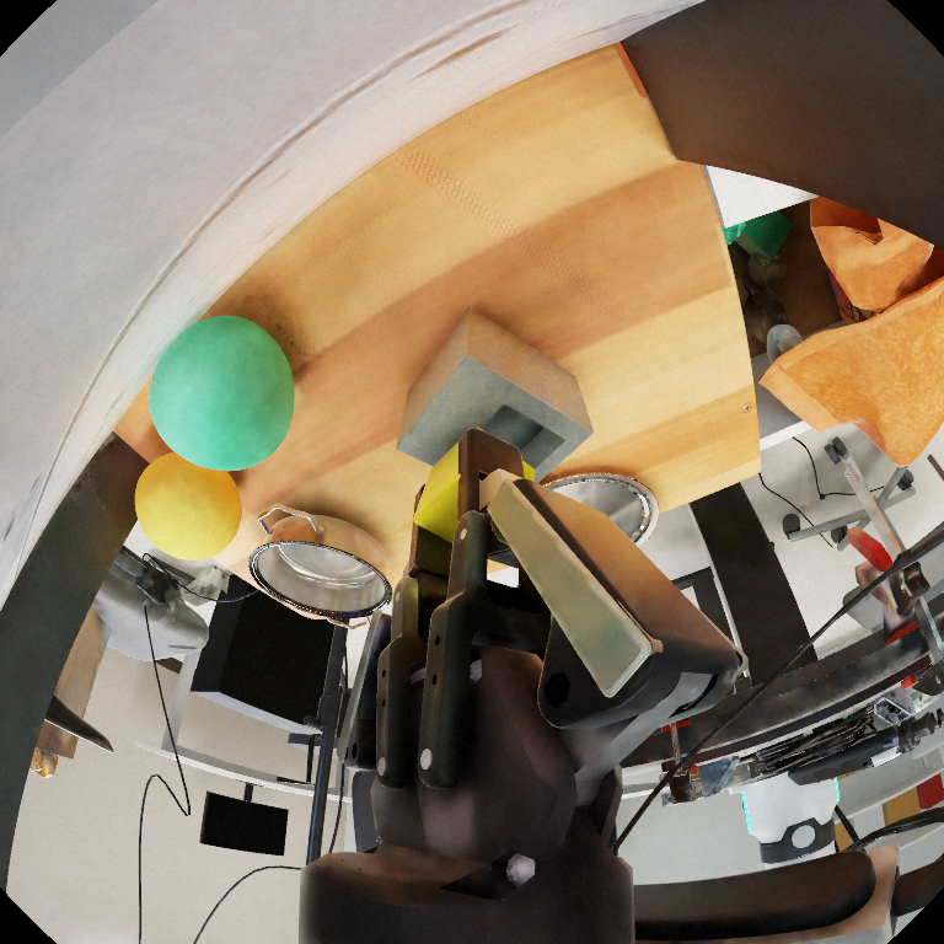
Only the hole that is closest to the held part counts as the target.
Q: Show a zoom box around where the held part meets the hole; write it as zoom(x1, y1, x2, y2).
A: zoom(330, 300, 580, 550)
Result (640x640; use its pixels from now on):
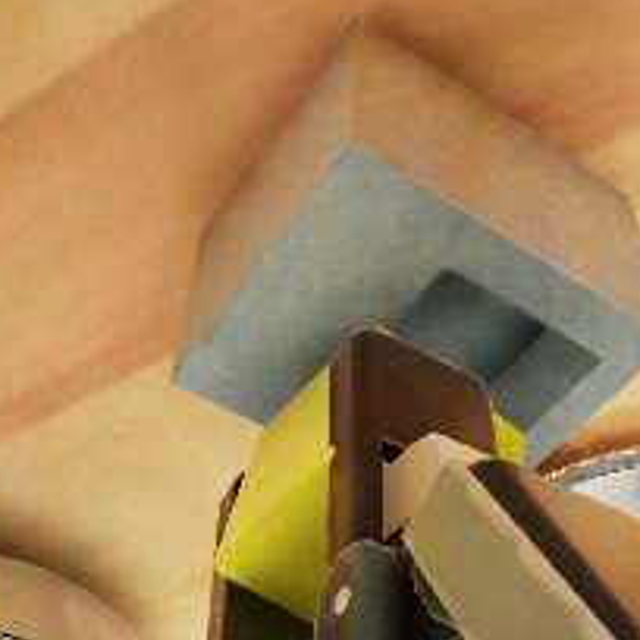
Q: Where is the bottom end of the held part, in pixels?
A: (389, 433)
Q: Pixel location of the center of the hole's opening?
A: (465, 378)
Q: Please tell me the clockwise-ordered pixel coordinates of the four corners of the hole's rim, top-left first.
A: (445, 265), (604, 359), (481, 473), (327, 397)
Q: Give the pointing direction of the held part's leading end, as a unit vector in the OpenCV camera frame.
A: [0.16, -0.63, 0.76]
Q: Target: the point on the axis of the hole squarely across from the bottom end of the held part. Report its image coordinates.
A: (468, 415)
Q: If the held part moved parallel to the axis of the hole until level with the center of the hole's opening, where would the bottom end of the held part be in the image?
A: (389, 396)
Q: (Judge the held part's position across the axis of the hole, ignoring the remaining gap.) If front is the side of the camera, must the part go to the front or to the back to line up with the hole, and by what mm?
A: To the front, 2.8 mm.
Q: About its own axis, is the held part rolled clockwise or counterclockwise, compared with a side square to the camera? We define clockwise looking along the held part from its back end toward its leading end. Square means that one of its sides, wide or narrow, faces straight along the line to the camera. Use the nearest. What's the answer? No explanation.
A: Clockwise
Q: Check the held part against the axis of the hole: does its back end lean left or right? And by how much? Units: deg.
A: 8.6 deg left
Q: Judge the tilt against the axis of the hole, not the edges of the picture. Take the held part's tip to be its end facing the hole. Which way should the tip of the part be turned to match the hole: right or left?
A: Left
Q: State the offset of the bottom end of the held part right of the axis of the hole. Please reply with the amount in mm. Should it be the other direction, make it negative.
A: -11.9
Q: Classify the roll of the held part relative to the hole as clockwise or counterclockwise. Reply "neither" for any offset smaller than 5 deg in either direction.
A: neither
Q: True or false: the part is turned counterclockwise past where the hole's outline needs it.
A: False
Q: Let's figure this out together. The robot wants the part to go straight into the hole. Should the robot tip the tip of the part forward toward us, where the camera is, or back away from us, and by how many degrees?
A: Forward toward us, 5.8 degrees.
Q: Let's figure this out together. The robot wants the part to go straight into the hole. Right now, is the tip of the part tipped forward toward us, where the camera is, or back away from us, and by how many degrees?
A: Back away from us, 5.8 degrees.
